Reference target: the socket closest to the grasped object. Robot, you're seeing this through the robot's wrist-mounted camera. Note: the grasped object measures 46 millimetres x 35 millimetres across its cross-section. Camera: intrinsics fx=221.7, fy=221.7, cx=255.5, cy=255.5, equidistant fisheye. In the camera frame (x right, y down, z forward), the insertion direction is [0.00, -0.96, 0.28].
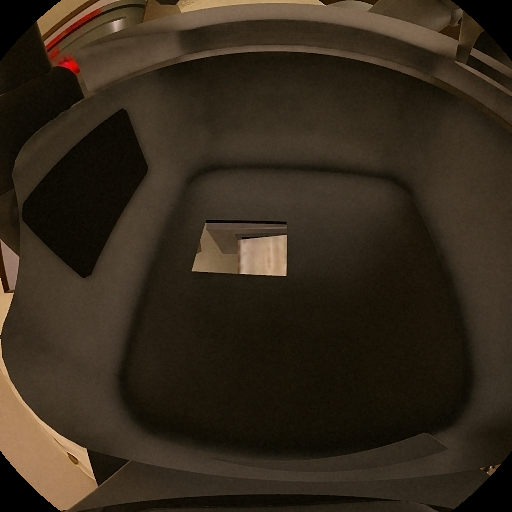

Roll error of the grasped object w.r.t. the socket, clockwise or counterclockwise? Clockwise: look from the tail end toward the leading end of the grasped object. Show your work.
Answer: Across its leading end, its midline runs from [245, 247] to [308, 242]
Matched to the socket, that would run from [244, 245] to [308, 244]
So it's rolled about 12° counterclockwise
=> Counterclockwise

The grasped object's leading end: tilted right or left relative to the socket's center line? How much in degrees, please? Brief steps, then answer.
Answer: Leading end at [276, 245]
10 mm back along its center line: [277, 258]
If it were straight, that would be at [276, 258]
The difference has a component of 0.2 px right
At about 1.42 px/mm, that's 0.2 / 1.42 = 0.1 mm
Its tail end leans asin(0.1 / 10) = 1° that way, so its leading end points left
=> Left, 1°

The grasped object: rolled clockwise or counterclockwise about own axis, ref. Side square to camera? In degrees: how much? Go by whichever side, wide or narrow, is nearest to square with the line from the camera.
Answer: Counterclockwise, 9°

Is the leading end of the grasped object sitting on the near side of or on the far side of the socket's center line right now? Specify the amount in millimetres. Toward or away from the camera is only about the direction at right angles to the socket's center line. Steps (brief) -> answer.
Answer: Leading end at [276, 245], socket at [271, 242]
Gap along the axis ≈ 2.7 mm
Pushed straight in, it lands at [276, 241]
Its miss has a component of 1.4 px to the near side
Scale that way ≈ 0.46 px/mm
Offset = 1.4 / 0.46 = 3.0 mm
=> Near side, 3.0 mm

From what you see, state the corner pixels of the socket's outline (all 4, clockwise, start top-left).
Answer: [234, 233], [309, 232], [301, 250], [241, 251]

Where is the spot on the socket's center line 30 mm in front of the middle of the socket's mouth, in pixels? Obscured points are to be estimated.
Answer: [272, 283]

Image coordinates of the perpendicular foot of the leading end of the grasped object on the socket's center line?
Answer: [271, 246]

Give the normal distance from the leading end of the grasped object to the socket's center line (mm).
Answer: 4.5 mm
